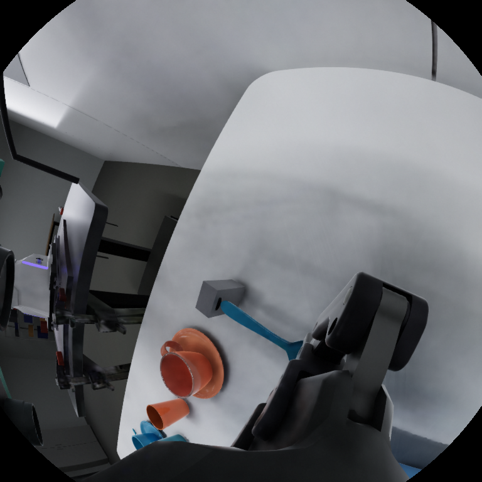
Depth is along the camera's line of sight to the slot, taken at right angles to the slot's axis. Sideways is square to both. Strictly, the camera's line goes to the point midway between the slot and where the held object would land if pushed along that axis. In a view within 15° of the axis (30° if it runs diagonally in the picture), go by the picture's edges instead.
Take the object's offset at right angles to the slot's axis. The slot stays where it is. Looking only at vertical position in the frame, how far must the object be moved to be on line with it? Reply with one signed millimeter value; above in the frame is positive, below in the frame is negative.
-2.0 mm
